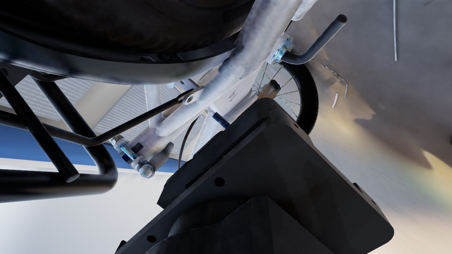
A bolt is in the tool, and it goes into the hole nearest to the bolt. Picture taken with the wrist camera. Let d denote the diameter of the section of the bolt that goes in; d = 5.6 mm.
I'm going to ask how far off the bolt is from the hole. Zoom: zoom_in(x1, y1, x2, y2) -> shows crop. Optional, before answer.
zoom_in(160, 60, 260, 160)
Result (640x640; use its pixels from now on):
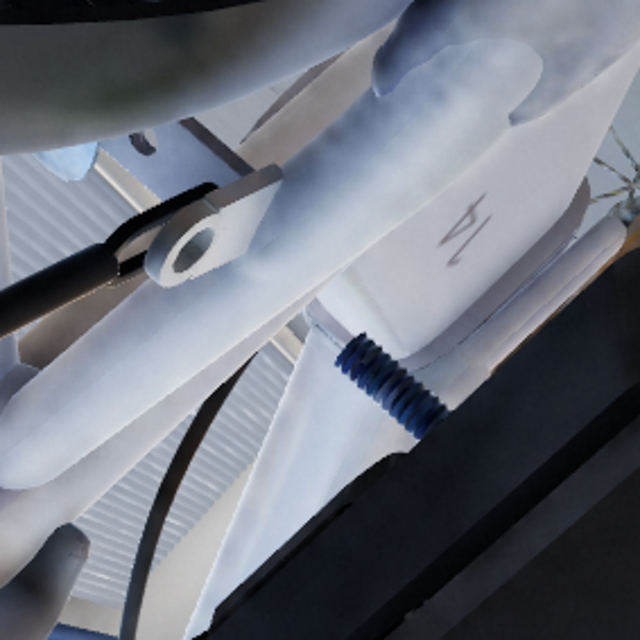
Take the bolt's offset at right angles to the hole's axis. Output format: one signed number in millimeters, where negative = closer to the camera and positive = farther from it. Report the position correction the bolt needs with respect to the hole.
6.8
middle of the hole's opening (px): (193, 250)
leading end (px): (350, 349)
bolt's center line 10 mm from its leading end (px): (411, 404)
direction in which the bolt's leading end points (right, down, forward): [-0.73, -0.66, 0.18]
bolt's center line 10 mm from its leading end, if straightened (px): (410, 405)
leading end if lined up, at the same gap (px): (337, 384)
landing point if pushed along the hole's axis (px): (200, 212)
